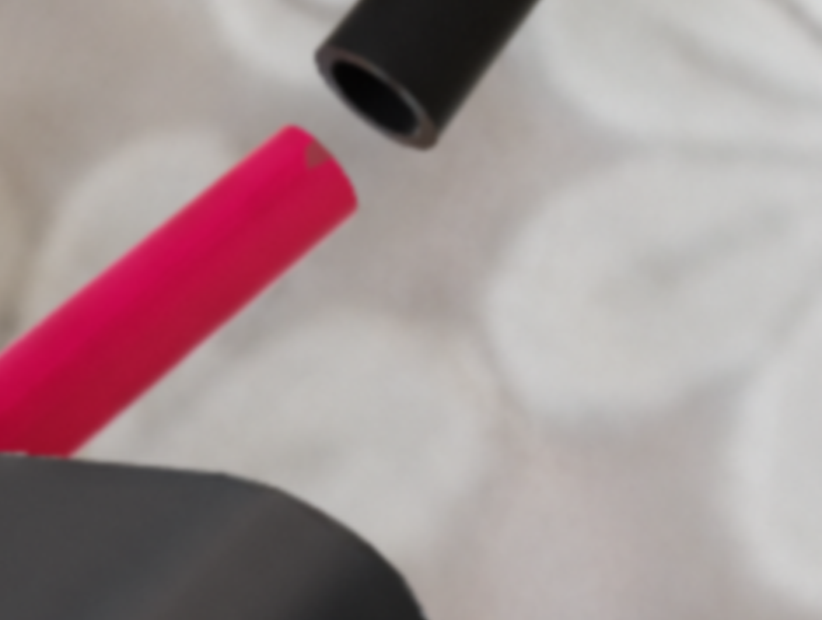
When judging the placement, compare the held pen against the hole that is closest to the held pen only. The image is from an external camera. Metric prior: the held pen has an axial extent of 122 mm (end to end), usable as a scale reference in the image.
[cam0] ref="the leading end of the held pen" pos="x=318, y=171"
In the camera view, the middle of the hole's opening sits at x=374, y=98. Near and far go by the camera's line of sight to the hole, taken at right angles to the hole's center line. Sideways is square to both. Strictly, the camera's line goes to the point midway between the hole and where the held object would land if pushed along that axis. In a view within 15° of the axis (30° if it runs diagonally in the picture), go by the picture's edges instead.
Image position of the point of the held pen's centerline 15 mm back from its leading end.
x=136, y=321

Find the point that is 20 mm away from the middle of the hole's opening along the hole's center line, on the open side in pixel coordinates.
x=184, y=342

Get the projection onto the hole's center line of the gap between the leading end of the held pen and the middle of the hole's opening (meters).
0.006

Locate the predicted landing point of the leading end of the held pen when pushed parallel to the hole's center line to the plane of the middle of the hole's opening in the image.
x=374, y=99

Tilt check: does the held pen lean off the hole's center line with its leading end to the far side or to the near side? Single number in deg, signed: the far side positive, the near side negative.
4

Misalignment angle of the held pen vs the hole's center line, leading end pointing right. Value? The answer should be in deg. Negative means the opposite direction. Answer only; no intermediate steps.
12

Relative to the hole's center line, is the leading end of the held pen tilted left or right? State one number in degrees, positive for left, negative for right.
-12
